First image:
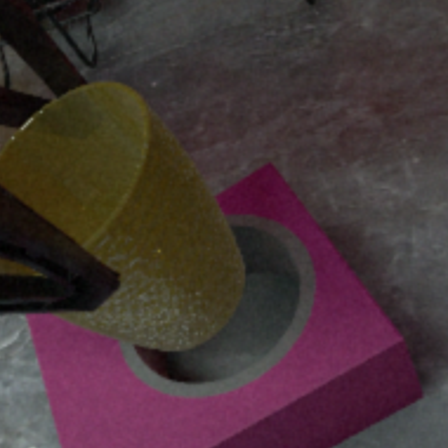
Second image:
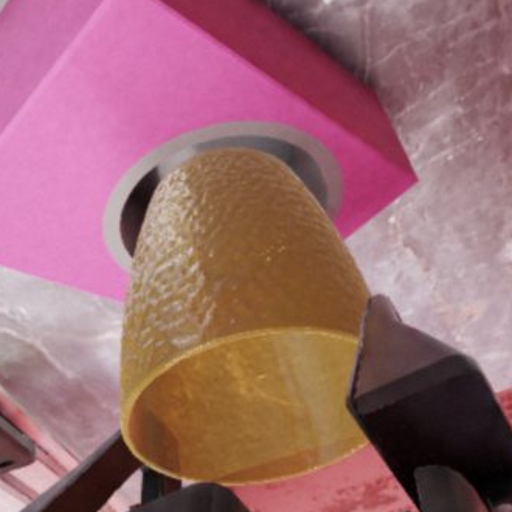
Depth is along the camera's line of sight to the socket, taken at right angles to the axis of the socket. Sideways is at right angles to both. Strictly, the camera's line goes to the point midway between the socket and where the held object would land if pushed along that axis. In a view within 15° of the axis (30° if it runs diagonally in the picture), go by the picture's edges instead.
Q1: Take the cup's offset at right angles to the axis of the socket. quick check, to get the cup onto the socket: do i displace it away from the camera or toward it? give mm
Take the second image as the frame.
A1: away from the camera, 8.0 mm
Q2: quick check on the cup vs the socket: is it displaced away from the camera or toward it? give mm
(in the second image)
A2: toward the camera, 8.0 mm
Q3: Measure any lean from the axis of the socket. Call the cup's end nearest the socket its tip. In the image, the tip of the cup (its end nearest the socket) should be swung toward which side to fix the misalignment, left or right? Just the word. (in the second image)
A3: left
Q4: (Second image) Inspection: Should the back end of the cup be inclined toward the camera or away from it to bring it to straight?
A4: The back end should be inclined 7° away from the camera.
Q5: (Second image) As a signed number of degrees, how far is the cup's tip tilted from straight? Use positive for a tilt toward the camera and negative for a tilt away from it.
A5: -7°
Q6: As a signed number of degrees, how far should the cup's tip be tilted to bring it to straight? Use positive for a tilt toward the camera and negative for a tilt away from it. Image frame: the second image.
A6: +7°
